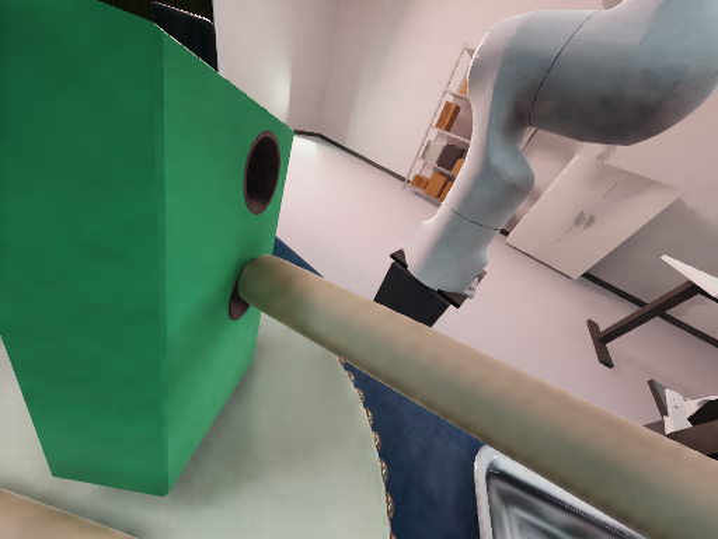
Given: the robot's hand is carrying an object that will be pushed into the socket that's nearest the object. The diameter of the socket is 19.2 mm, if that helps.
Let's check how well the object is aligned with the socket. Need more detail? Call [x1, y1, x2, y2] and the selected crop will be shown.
[170, 150, 400, 380]
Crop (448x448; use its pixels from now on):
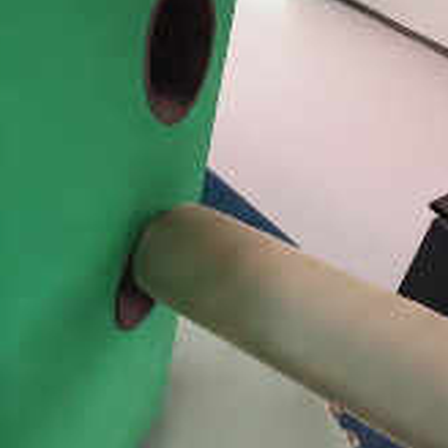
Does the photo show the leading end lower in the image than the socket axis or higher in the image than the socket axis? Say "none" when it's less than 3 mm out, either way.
higher
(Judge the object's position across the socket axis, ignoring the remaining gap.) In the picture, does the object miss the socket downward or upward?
It misses upward in the picture.
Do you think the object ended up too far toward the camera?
Yes
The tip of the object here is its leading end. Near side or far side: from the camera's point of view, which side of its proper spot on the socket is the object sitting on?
Near side
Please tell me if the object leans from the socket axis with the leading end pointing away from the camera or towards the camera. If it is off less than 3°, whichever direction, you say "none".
away
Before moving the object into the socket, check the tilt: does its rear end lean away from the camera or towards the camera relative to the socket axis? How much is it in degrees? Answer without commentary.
towards, 23°
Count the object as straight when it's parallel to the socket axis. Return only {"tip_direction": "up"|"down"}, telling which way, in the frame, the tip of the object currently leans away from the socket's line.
{"tip_direction": "up"}
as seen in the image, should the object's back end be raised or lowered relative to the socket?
it should be raised.
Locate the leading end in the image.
(168, 244)
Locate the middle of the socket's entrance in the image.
(151, 269)
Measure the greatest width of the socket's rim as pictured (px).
116 px
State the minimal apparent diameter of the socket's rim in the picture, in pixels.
40 px
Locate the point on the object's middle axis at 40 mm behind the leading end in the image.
(386, 358)
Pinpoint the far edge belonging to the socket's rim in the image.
(169, 272)
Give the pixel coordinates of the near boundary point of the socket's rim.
(128, 264)
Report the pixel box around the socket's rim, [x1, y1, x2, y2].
[119, 216, 177, 324]
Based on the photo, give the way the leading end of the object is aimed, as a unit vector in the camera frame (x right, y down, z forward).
[-0.87, -0.37, 0.32]
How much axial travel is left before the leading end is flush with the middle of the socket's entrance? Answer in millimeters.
2.9 mm
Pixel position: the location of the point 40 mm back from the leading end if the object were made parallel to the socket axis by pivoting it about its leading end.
(400, 312)
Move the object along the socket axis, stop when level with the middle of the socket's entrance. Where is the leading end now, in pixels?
(150, 239)
